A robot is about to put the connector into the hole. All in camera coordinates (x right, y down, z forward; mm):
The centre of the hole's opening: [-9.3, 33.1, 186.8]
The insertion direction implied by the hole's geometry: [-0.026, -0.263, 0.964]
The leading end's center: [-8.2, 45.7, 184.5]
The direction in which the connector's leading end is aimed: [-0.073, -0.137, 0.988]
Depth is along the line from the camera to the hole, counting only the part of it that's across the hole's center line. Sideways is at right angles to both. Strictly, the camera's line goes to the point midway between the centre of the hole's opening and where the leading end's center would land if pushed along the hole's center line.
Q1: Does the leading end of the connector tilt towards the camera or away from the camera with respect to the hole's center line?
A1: Away
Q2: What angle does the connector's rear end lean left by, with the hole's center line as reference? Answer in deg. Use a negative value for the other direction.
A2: -2.3
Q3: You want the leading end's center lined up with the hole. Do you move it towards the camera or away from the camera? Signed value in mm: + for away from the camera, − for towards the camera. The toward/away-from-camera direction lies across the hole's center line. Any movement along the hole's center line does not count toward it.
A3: -11.5
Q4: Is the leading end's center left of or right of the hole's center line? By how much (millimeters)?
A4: 1.5 mm right
